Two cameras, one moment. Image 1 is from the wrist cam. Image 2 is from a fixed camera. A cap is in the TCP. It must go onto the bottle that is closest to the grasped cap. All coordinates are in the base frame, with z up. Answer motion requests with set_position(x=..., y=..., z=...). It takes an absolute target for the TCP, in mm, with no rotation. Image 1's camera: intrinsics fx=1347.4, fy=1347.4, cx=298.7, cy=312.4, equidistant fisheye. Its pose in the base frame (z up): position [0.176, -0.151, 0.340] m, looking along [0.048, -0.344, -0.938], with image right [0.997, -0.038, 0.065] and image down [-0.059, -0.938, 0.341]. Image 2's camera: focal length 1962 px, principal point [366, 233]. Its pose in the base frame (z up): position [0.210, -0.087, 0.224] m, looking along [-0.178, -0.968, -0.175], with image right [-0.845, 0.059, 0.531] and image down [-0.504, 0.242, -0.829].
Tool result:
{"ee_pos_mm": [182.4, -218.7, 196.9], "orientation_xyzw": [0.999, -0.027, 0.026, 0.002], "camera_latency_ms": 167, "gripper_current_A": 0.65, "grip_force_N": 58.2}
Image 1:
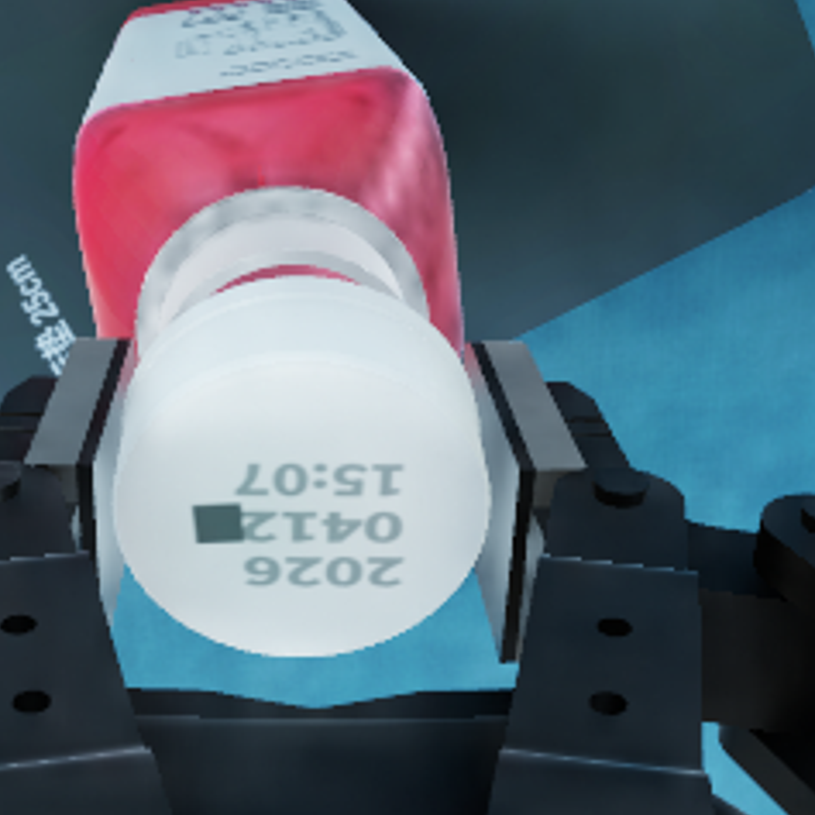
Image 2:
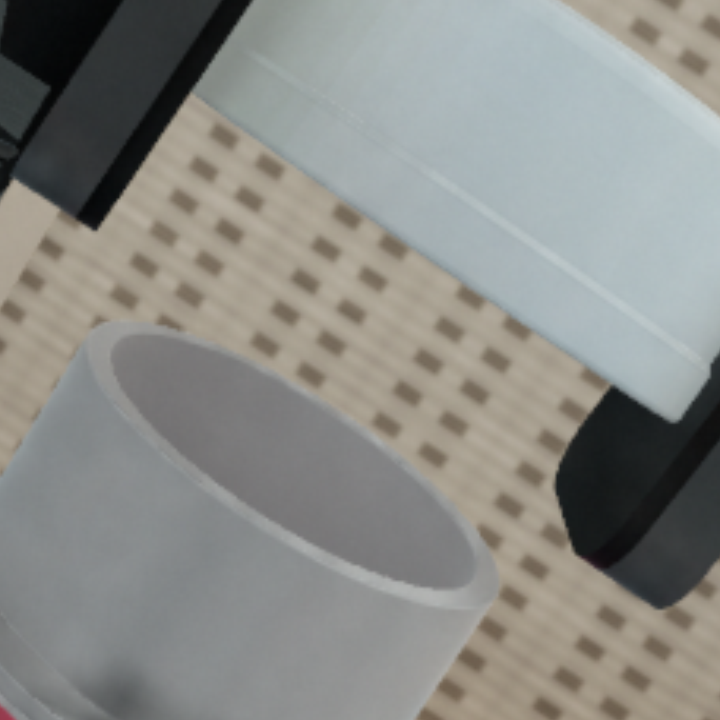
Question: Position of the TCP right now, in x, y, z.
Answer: [182.4, -218.7, 196.9]

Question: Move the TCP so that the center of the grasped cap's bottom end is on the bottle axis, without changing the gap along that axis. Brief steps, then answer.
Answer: Now at [182.4, -218.7, 196.9]
Move by [0.1, -0.4, 0.0]
x: 182.4 + 0.1 = 182.5
y: -218.7 - 0.4 = -219.1
z: 196.9 + 0.0 = 196.9
Answer: set_position(x=182.5, y=-219.1, z=196.9)

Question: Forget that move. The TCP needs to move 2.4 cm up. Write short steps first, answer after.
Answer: Now at [182.4, -218.7, 196.9]
Move by [0.0, 0.0, 24.0]
x: 182.4 + 0.0 = 182.4
y: -218.7 + 0.0 = -218.7
z: 196.9 + 24.0 = 220.9
Answer: set_position(x=182.4, y=-218.7, z=220.9)
